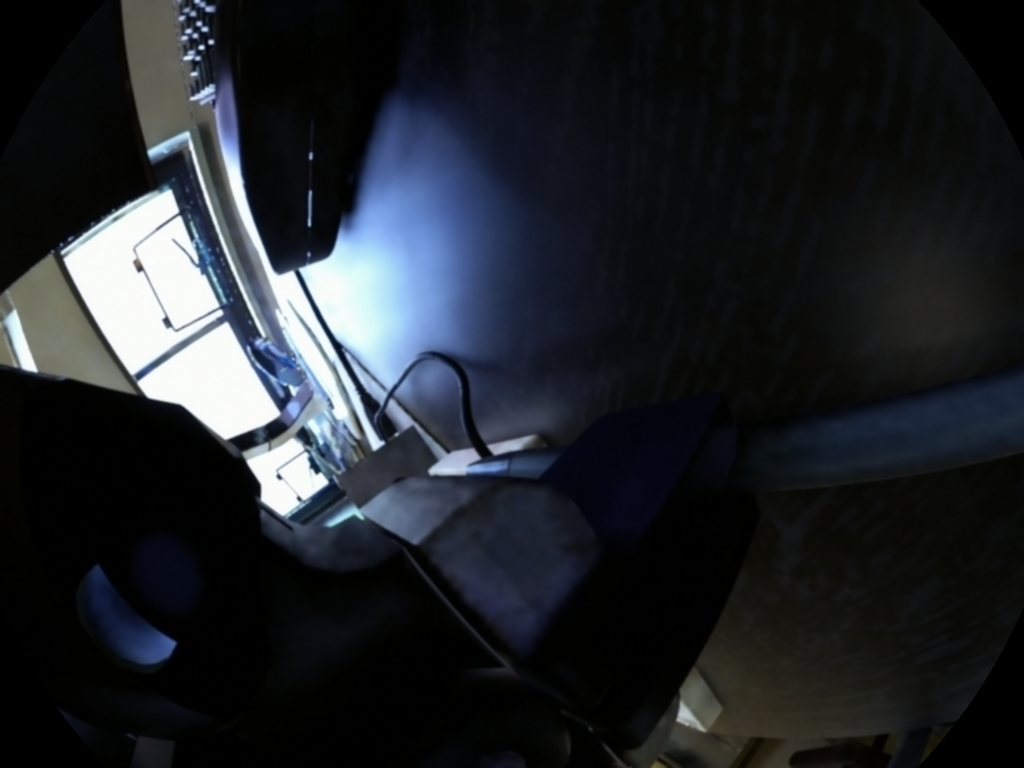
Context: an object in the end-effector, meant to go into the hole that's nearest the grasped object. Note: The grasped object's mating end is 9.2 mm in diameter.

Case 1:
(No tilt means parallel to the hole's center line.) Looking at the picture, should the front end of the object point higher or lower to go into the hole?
lower
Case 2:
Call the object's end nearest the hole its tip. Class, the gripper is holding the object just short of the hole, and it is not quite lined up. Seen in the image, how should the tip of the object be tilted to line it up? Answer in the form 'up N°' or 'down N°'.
down 3°
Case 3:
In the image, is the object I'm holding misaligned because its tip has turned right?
No
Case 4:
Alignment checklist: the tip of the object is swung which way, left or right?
left
